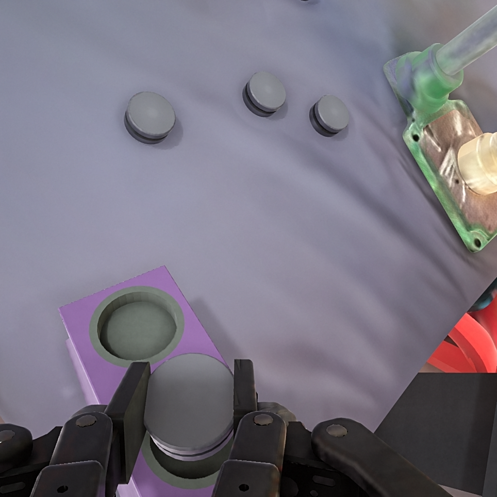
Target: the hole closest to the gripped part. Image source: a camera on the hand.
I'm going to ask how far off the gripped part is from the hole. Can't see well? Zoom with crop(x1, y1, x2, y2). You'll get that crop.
crop(90, 277, 310, 497)
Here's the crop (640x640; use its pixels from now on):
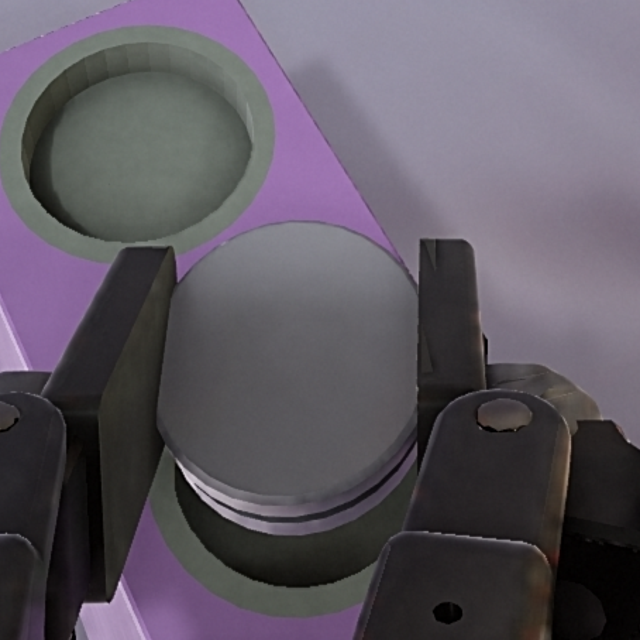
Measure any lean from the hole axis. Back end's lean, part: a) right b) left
b
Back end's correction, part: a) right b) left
a
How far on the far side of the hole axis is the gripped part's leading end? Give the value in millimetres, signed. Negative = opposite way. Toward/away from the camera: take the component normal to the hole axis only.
-2.1
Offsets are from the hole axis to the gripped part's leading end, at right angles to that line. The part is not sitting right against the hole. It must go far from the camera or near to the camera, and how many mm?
Far from the camera, by 2.1 mm.
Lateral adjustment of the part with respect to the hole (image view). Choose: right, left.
Right
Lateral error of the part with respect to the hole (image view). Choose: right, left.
Left
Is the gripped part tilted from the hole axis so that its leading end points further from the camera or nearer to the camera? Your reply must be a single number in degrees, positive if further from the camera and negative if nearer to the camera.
0.6
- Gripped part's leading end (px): [301, 395]
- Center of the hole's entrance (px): [304, 443]
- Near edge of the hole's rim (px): [293, 588]
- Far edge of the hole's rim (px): [314, 317]
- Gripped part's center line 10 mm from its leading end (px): [295, 368]
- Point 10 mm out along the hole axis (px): [306, 420]
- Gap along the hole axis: 26.1 mm
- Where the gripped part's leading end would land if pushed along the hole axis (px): [297, 458]
